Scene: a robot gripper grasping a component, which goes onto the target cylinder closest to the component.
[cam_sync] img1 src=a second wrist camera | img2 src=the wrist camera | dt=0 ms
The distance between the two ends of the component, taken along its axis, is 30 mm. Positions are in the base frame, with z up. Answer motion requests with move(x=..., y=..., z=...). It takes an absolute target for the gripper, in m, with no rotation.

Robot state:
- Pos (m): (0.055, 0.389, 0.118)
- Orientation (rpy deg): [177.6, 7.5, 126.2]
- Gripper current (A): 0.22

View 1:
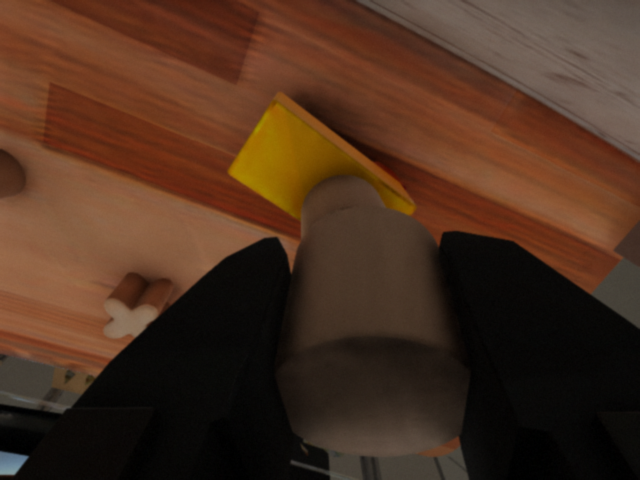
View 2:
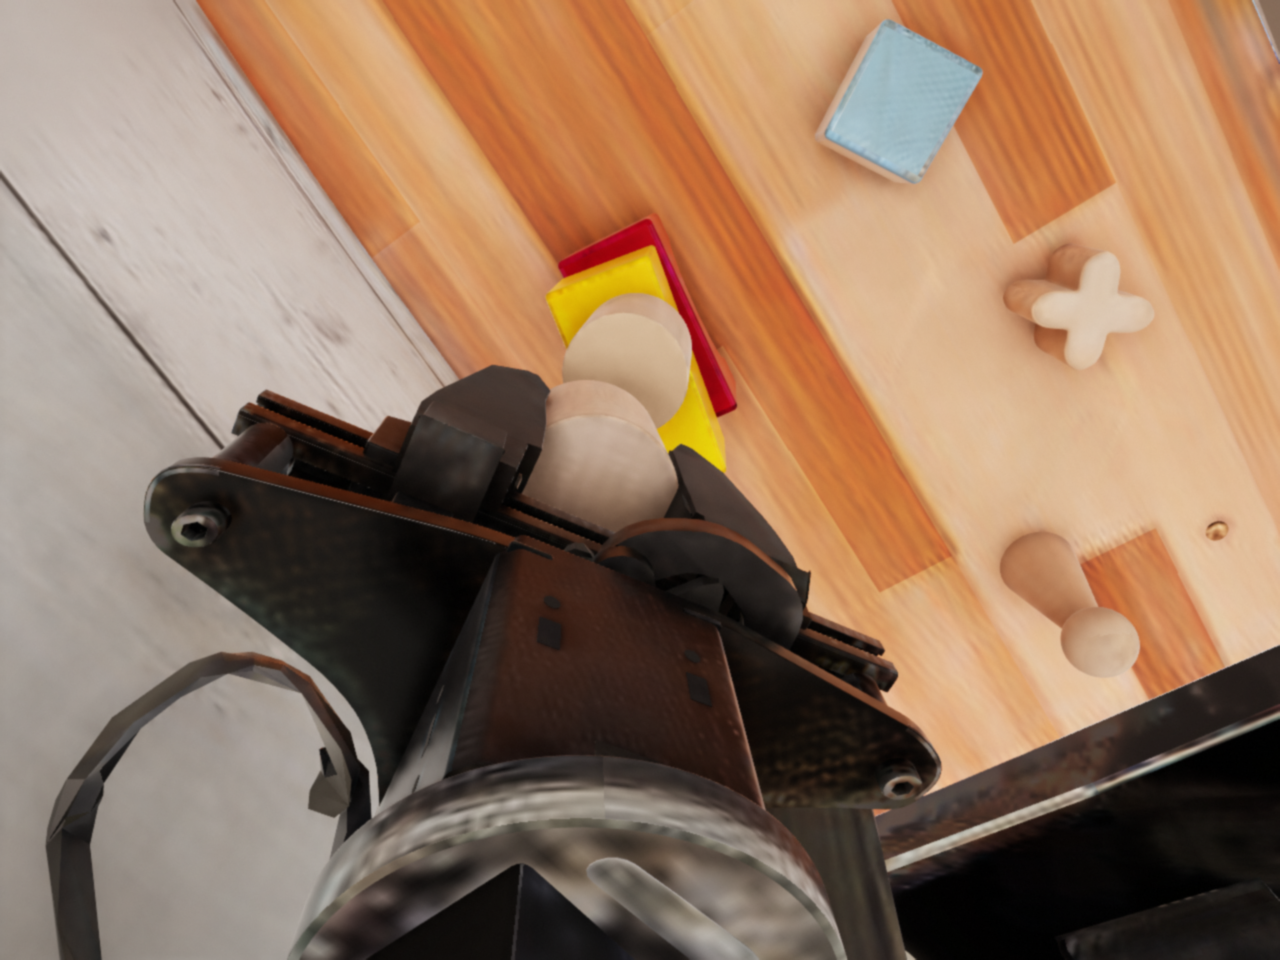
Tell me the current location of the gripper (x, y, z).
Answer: (0.055, 0.389, 0.118)
